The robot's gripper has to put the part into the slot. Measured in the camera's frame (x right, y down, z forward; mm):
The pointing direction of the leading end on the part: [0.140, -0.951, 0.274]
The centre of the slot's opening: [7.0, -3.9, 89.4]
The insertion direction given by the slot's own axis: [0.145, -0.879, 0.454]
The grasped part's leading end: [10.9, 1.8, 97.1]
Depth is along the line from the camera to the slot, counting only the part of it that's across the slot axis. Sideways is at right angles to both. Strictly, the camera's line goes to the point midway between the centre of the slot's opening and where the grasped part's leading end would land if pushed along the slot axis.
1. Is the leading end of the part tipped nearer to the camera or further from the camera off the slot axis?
Nearer
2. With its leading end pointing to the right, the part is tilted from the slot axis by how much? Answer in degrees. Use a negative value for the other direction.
+0.2
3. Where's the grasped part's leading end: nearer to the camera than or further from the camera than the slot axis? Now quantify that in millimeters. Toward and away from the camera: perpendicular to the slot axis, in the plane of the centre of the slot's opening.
10 mm further
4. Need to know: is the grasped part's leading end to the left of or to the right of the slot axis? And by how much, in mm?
4 mm right
